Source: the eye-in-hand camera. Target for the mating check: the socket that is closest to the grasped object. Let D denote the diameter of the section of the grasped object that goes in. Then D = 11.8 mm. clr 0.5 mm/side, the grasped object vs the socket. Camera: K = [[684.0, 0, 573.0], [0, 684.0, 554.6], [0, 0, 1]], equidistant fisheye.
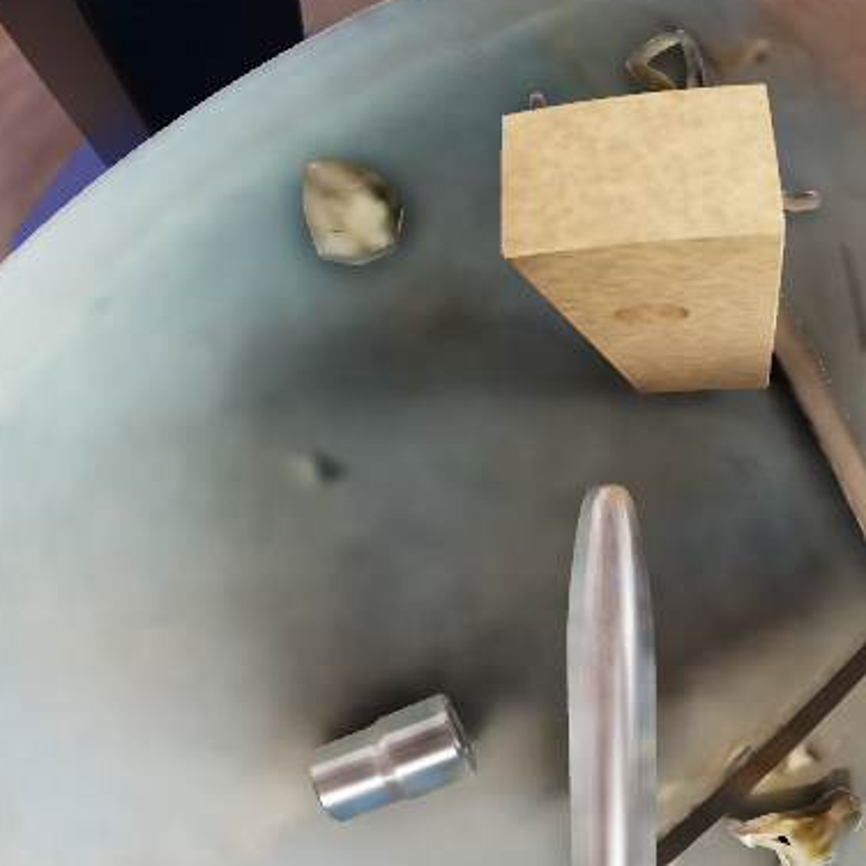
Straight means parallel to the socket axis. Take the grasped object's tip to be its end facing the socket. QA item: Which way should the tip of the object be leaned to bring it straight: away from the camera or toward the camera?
The tip should be leaned 6° toward the camera.

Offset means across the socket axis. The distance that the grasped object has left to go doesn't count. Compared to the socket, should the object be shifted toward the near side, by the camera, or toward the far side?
Toward the near side, 2.3 mm.

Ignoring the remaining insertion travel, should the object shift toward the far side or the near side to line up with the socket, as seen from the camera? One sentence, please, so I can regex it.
It should shift toward the near side.

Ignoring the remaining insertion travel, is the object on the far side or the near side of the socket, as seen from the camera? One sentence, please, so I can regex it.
It is on the far side.

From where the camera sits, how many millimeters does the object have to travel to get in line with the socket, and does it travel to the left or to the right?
8.2 mm, to the right

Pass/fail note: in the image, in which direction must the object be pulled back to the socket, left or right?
Right

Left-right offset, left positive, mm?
8.2 mm
